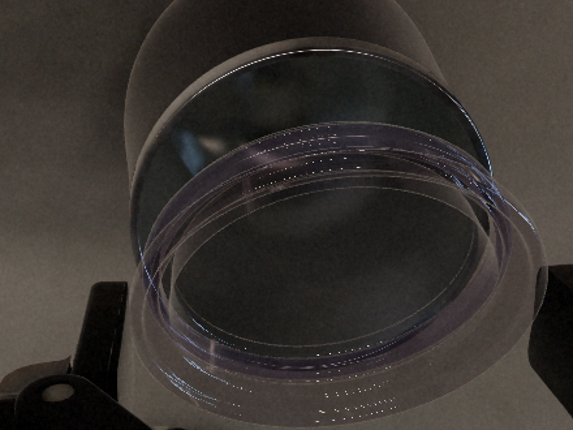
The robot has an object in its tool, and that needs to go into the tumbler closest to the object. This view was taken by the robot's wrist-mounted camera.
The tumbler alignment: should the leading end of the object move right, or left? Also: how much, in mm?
0.4 mm left

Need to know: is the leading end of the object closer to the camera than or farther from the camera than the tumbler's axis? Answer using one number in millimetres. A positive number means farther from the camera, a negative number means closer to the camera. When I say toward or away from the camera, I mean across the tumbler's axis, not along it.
0.3

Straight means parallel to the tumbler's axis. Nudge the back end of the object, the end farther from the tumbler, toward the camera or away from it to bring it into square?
Toward the camera
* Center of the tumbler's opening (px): (309, 226)
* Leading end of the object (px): (319, 254)
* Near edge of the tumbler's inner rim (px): (261, 65)
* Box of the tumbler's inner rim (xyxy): [137, 56, 485, 366]
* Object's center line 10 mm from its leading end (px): (327, 292)
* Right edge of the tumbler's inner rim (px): (484, 175)
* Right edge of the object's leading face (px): (495, 213)
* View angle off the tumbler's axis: 28°
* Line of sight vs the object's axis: 49°
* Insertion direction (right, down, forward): [0.03, -0.48, 0.88]
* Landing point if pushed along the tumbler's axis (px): (311, 227)
